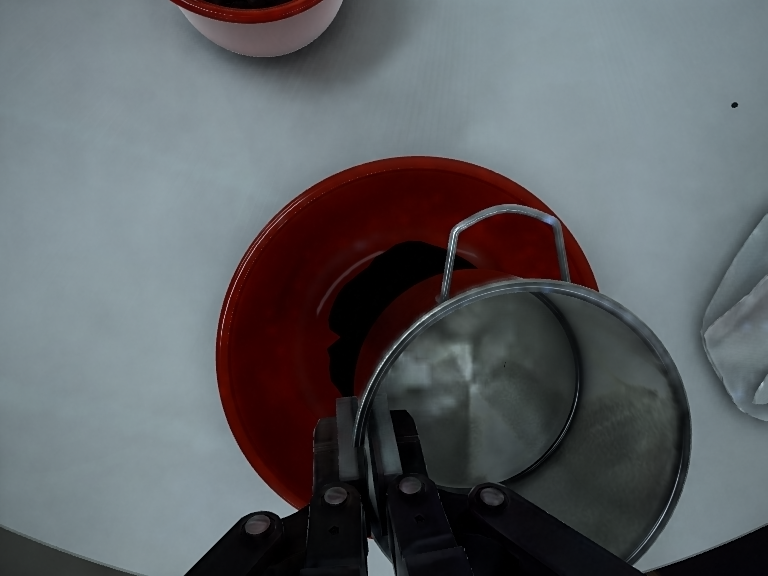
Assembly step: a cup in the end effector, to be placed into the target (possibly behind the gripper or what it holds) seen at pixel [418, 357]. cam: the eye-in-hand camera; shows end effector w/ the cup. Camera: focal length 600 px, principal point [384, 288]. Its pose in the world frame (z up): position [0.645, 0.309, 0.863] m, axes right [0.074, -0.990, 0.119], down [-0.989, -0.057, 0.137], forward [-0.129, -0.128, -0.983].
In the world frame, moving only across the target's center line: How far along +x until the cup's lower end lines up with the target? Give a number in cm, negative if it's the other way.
0.51

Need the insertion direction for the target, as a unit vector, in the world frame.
[0.00, 0.00, -1.00]

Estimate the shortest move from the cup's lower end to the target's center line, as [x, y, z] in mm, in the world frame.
[5.1, 17.3, 0.0]

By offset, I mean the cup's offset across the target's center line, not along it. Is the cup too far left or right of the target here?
right

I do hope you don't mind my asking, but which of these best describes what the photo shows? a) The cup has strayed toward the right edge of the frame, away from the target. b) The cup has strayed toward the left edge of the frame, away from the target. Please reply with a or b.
a

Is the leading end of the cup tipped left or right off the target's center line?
right

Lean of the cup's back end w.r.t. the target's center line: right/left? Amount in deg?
2° left

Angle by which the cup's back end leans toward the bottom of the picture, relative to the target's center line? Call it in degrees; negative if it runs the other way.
-1

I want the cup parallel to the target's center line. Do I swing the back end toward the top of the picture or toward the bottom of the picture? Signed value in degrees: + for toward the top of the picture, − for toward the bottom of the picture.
-1

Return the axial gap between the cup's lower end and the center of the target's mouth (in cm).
1.76

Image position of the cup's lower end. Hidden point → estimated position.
[469, 384]

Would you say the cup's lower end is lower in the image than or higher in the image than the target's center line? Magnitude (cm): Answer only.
0.64 cm lower

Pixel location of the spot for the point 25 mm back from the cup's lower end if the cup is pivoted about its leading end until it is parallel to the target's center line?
[488, 405]

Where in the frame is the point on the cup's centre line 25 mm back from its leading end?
[486, 404]

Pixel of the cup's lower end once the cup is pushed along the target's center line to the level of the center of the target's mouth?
[458, 371]
